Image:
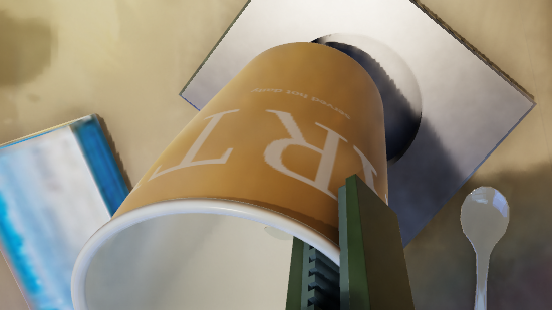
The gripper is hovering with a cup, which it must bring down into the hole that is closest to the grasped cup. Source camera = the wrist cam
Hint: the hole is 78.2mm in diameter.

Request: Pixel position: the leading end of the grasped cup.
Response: x=309, y=109
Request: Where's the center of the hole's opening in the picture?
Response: x=347, y=107
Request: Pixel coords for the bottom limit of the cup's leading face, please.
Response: x=315, y=169
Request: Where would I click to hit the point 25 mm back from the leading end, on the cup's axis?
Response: x=299, y=135
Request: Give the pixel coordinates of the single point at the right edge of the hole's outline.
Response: x=421, y=108
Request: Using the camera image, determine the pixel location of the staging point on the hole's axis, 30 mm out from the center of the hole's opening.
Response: x=338, y=121
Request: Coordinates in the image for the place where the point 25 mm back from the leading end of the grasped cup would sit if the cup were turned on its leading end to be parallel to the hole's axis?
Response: x=298, y=121
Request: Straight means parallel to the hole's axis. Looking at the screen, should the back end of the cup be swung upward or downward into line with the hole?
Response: upward
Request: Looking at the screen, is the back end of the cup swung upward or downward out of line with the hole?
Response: downward
